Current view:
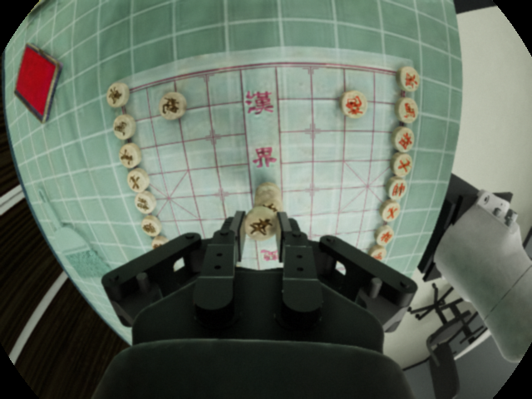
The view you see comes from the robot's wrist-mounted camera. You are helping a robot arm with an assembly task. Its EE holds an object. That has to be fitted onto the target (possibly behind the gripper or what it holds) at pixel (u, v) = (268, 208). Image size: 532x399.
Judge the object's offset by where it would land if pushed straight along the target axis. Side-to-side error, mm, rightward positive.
-5.8 mm
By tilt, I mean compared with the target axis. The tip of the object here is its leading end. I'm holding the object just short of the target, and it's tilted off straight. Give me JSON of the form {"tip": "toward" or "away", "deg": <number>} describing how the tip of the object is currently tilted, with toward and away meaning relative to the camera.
{"tip": "away", "deg": 11}
